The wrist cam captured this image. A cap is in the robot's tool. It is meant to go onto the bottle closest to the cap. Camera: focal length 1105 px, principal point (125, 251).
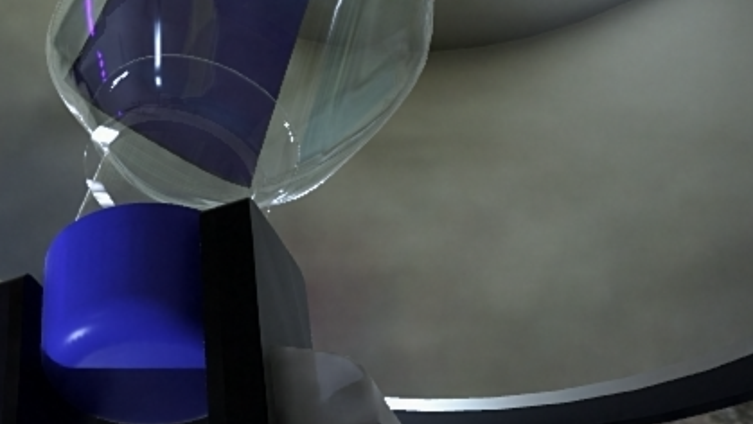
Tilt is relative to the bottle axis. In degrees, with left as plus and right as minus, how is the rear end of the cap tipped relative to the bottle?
-16°

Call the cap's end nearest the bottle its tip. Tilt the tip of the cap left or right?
Right

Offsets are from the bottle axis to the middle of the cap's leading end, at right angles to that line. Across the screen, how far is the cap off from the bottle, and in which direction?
0.8 mm to the right

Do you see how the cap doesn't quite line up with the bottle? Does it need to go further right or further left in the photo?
It needs to go further left.

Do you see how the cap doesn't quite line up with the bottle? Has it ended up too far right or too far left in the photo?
It's ended up too far right.

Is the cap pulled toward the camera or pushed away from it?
pulled

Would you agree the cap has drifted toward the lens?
Yes

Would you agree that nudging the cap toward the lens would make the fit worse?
Yes
